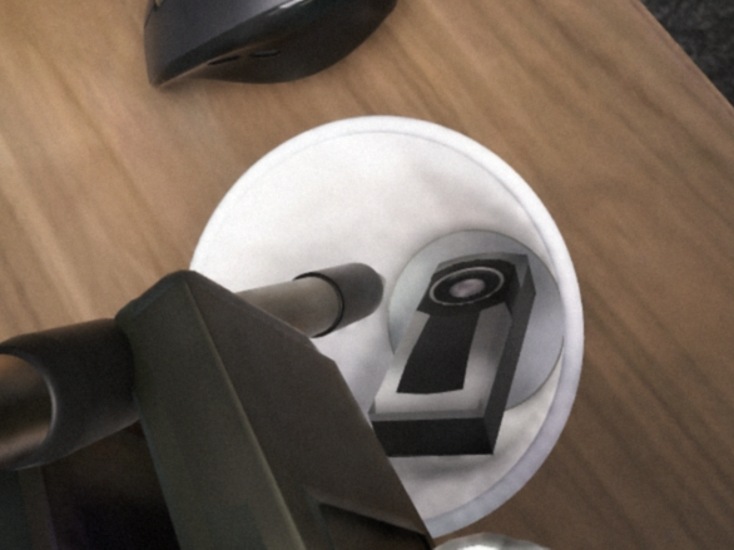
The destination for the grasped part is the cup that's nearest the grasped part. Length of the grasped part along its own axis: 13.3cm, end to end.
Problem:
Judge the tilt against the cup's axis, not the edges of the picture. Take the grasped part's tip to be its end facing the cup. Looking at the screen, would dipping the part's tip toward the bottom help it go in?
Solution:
Yes
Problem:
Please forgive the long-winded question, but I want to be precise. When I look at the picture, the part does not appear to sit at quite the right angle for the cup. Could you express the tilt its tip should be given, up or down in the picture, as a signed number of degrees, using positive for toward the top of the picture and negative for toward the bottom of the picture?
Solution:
-5°
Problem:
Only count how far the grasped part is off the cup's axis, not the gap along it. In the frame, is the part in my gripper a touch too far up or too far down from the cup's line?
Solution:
up
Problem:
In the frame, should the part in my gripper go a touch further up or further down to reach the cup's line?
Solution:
down
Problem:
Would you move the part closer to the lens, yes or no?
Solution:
No
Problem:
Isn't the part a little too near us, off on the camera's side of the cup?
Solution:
Yes
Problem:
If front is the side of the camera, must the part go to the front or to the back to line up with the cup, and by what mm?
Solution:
To the back, 8 mm.
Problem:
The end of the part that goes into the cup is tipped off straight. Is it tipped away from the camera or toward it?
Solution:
away
